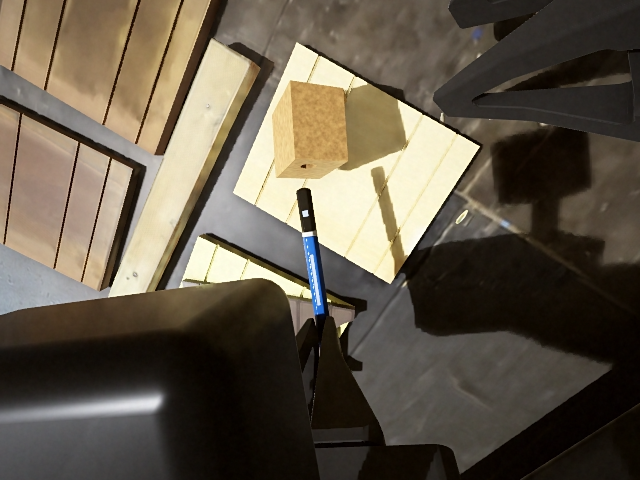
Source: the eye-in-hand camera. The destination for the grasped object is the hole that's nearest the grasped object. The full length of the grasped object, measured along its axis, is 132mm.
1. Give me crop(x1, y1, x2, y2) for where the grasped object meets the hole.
crop(270, 150, 390, 270)
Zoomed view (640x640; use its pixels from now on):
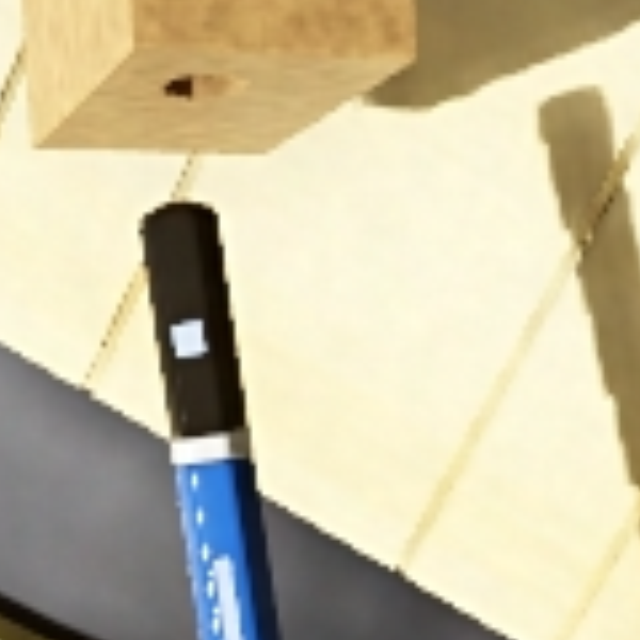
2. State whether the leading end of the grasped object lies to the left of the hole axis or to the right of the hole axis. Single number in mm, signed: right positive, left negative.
-4
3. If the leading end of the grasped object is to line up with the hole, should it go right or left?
Right
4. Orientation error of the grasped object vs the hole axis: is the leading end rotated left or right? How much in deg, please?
Left, 5 degrees
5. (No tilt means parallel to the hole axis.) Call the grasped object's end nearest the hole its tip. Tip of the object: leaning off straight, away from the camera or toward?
Toward
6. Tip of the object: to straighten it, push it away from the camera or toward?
Away
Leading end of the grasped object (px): (175, 202)
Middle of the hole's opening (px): (204, 86)
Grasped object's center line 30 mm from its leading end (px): (220, 503)
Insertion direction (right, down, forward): [-0.06, -1.00, 0.03]
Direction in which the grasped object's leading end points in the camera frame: [-0.15, -0.99, -0.07]
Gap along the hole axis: 12 mm
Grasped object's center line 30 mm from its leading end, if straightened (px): (194, 507)
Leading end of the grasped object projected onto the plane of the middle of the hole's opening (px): (168, 85)
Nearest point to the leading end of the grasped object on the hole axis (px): (212, 202)
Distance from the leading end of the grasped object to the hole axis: 4 mm
